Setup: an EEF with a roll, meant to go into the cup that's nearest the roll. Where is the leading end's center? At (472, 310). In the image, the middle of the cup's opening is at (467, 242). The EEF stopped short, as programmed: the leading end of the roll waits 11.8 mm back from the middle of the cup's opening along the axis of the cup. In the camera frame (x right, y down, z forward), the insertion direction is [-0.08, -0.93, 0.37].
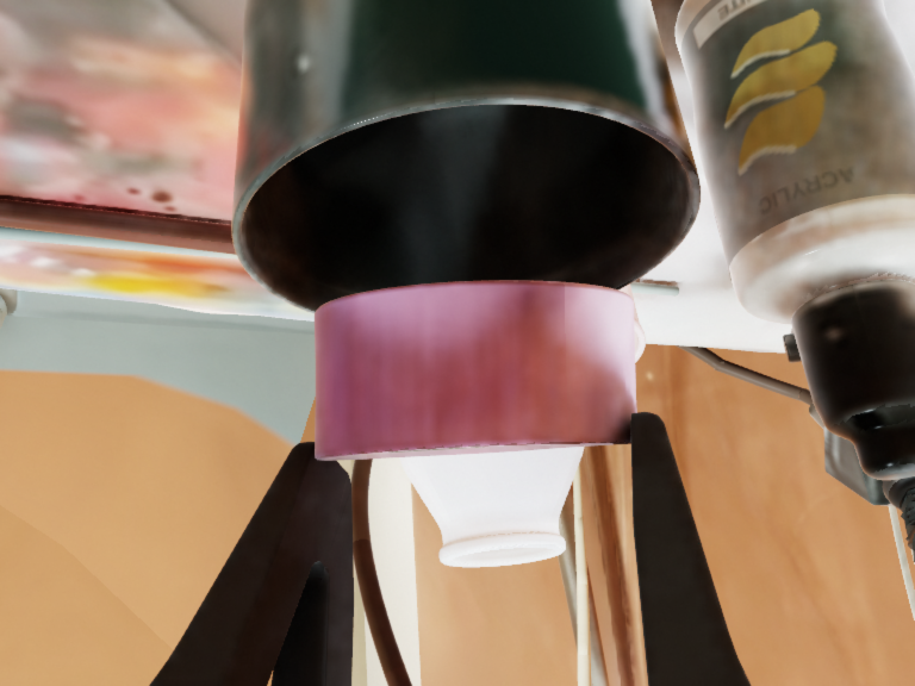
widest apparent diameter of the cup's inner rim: 452 px
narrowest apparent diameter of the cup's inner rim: 219 px
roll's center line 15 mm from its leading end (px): (477, 422)
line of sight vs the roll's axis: 80 degrees
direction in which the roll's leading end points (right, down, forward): [-0.04, -0.99, 0.14]
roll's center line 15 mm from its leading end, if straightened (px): (482, 417)
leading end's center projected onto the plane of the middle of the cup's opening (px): (464, 233)
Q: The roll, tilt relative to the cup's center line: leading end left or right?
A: right
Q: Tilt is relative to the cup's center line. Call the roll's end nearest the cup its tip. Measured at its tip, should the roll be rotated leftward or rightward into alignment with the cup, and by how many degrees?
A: Leftward, 3°
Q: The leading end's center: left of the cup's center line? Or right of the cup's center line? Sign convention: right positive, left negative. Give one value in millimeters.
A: -0.3
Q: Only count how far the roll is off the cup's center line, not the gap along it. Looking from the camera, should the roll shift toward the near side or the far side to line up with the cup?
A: Far side
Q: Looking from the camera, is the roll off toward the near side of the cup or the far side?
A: Near side
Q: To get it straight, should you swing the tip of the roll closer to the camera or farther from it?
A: farther
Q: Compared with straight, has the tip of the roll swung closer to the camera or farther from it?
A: closer
